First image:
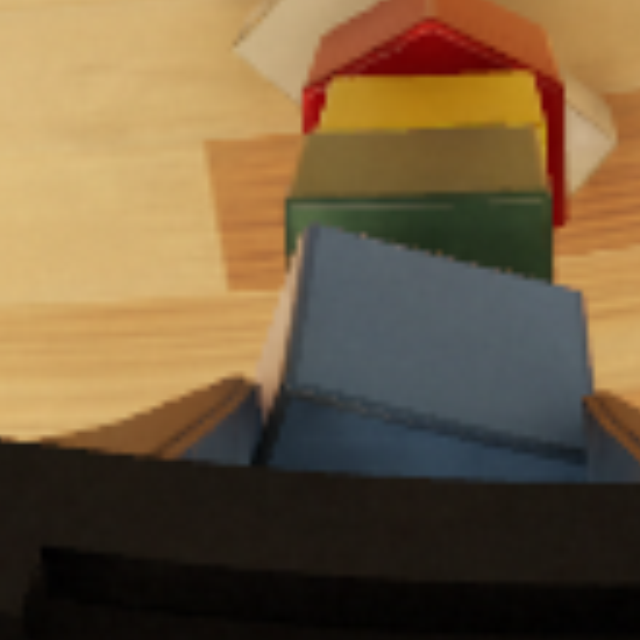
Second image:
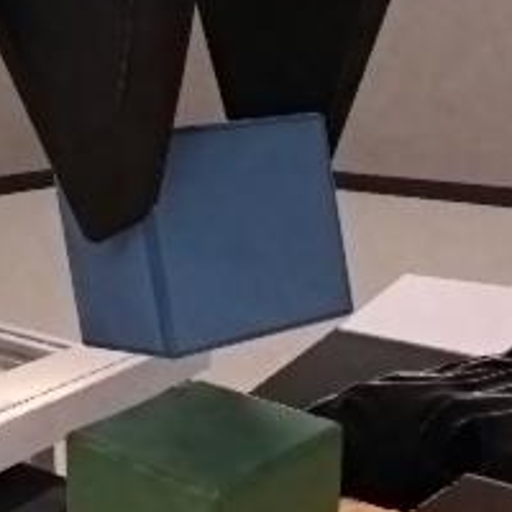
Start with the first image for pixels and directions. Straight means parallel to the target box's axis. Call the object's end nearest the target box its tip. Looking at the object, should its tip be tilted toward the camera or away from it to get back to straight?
away

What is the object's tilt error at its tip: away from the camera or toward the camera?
The tip is off by 14° toward the camera.

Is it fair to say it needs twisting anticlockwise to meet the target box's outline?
Yes

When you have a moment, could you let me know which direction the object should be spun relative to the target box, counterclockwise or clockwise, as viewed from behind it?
Counterclockwise

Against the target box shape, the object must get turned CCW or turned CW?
CCW

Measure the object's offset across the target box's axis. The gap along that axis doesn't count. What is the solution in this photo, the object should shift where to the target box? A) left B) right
B

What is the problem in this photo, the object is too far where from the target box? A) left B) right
A

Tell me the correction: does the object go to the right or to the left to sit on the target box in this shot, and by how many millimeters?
To the right, 1.6 millimeters

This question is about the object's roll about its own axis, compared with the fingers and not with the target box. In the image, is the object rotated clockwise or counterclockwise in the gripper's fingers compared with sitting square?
clockwise

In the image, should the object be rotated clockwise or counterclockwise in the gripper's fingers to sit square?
counterclockwise
